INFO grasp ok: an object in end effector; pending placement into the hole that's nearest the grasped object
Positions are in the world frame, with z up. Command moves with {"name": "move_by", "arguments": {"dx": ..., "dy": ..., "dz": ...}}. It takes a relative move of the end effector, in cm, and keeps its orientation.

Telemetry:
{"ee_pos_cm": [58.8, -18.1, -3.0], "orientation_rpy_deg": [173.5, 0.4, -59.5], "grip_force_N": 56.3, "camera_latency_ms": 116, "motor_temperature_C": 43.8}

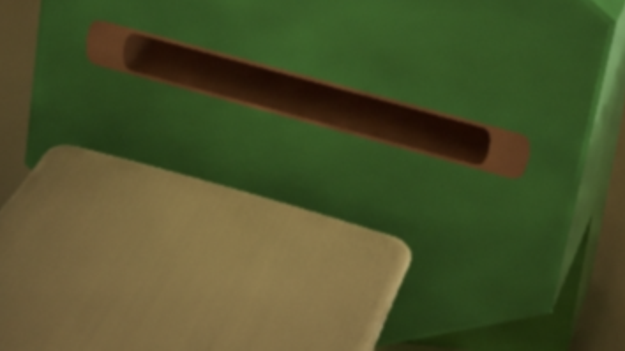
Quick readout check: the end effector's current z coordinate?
-3.0 cm
